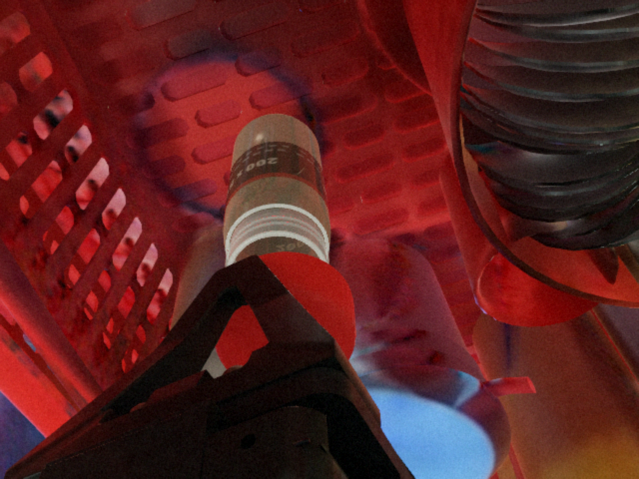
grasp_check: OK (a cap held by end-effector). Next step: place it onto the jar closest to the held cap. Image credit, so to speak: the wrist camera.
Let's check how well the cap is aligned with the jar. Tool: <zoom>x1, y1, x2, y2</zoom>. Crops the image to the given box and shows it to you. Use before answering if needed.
<zoom>150, 180, 390, 420</zoom>
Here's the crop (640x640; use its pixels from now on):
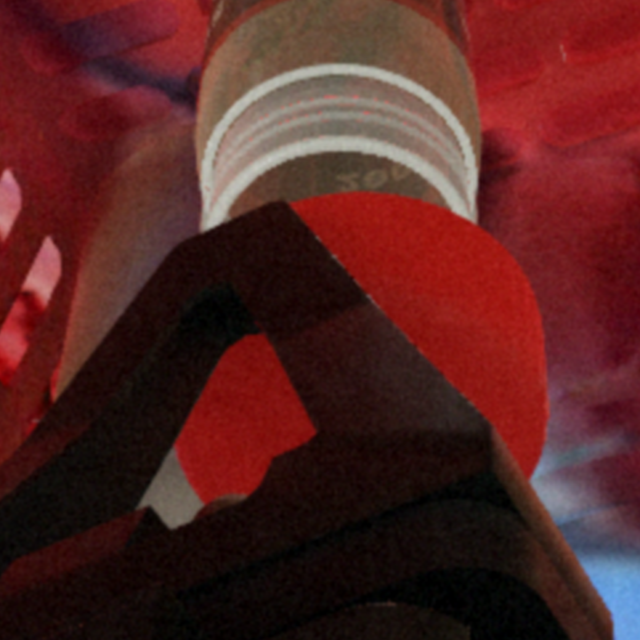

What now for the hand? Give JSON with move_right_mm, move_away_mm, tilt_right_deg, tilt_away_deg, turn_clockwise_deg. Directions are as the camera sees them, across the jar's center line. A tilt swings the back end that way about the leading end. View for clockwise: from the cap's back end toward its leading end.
{"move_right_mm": -2.3, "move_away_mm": 0.2, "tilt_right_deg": 1, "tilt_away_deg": 0, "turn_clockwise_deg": 0}
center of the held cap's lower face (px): (361, 340)
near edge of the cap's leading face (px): (359, 190)
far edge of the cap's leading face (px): (362, 474)
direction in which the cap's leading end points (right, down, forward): [-0.04, -0.55, 0.84]
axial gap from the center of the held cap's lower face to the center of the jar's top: 17 mm
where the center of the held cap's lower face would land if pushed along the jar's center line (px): (358, 253)
